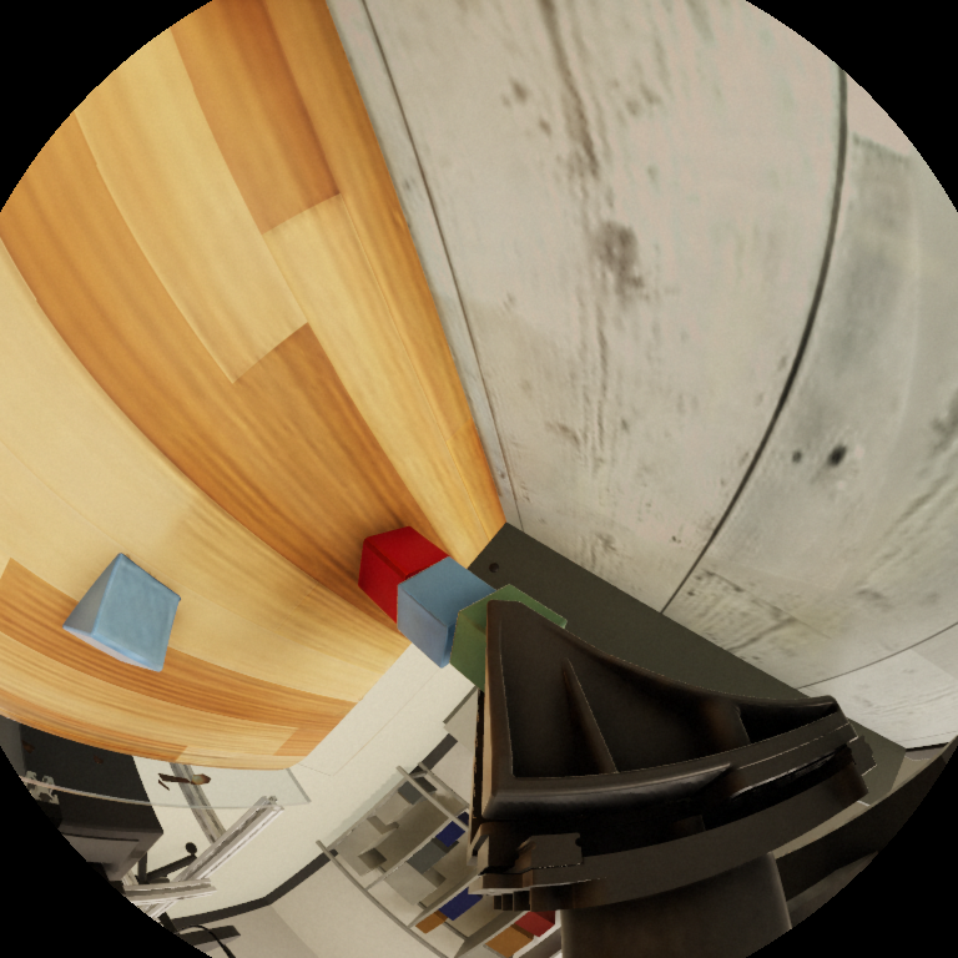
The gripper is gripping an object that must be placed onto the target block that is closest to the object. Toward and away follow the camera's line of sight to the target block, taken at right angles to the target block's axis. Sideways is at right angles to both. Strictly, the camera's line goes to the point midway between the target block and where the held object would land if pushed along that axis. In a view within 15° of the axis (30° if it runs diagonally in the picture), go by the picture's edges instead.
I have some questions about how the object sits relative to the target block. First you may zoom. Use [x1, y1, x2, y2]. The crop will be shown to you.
[360, 510, 570, 720]
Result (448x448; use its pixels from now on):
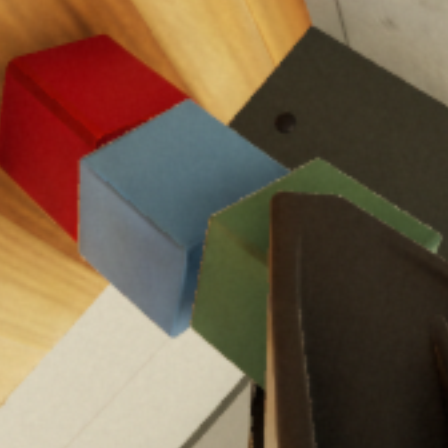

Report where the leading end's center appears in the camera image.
[252, 241]

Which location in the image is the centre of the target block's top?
[234, 260]

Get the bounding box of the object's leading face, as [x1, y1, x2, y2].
[186, 153, 318, 327]

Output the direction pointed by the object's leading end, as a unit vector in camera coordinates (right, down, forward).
[-0.72, -0.36, 0.60]

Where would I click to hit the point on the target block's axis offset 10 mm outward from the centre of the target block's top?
[274, 291]

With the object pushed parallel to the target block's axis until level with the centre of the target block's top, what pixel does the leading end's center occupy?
[245, 236]

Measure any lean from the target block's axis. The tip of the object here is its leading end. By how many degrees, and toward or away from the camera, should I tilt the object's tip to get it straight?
6 degrees, toward the camera.

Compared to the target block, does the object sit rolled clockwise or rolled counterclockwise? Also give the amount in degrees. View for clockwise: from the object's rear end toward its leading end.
5° clockwise

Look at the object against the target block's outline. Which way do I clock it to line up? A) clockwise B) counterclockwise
B

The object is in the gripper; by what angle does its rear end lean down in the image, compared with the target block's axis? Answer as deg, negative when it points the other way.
0
